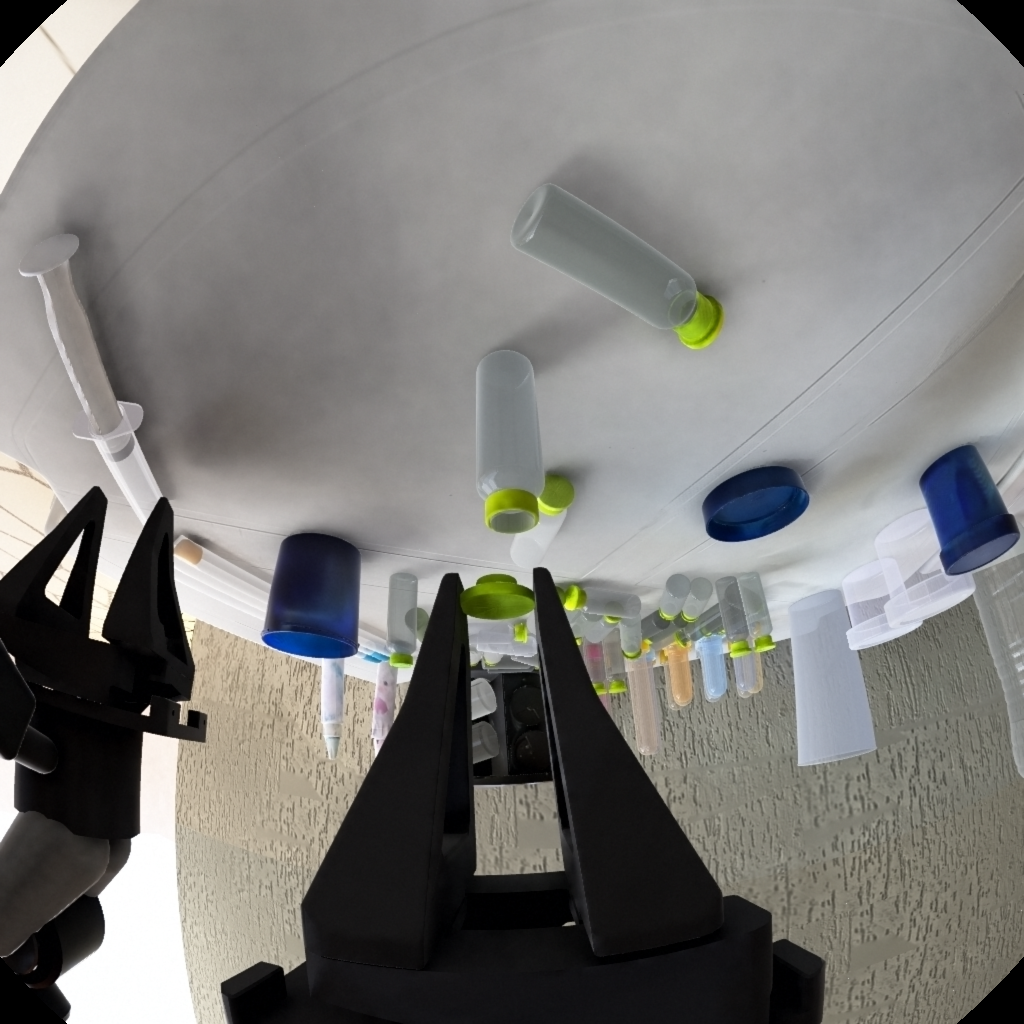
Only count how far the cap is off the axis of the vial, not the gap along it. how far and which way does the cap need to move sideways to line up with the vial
4.6 mm right

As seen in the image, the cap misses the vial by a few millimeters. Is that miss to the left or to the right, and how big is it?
To the left, 4.6 mm

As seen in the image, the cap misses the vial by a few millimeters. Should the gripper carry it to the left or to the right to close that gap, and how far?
To the right, 4.6 mm

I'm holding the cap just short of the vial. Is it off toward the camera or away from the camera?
It's off toward the camera.

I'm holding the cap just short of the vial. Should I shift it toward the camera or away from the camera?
I should shift it away from the camera.

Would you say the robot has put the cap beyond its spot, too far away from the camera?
No
